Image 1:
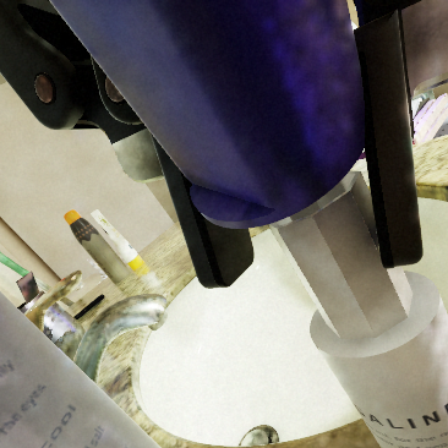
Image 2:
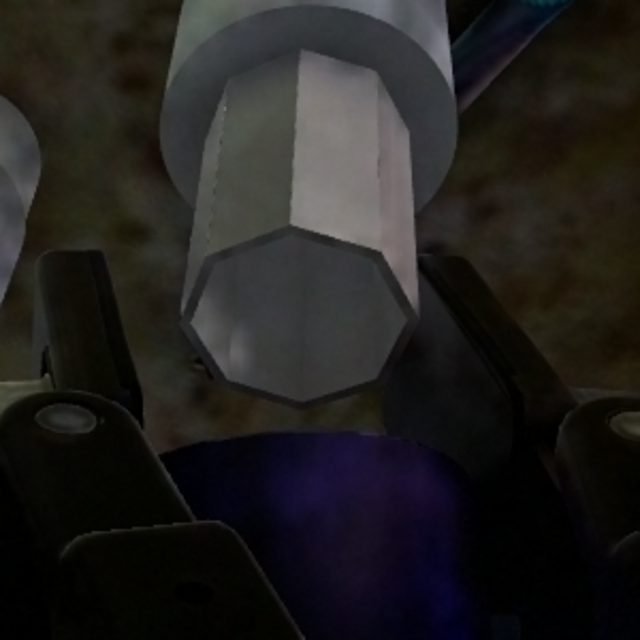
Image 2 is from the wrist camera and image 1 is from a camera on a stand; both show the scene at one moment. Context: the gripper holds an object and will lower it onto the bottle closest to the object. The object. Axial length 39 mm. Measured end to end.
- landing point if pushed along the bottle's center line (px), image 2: (288, 401)
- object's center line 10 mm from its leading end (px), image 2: (292, 596)
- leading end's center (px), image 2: (283, 496)
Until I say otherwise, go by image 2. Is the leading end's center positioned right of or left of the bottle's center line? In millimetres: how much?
left, 0.6 mm
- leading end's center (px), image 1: (272, 155)
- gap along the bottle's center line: 14.2 mm
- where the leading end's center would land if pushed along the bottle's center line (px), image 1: (305, 217)
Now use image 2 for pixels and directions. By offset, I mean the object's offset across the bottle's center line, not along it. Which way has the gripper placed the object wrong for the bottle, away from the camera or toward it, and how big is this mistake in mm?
Away from the camera, 10.7 mm.
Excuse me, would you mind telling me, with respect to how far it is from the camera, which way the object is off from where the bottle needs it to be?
Too far from the camera
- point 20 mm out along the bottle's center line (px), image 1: (268, 116)
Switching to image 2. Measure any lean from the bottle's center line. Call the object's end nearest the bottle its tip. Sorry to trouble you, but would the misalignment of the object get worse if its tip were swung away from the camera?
No
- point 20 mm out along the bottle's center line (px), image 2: (291, 456)
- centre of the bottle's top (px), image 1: (310, 198)
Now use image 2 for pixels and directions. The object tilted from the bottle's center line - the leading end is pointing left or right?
left
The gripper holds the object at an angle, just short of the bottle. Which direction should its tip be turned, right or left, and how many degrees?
Right, 8 degrees
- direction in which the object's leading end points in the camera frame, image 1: [0.48, 0.46, 0.75]
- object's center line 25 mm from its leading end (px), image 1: (201, 11)
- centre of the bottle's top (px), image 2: (297, 321)
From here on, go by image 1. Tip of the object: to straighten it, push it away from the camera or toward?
Toward
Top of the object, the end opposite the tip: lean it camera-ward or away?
Away
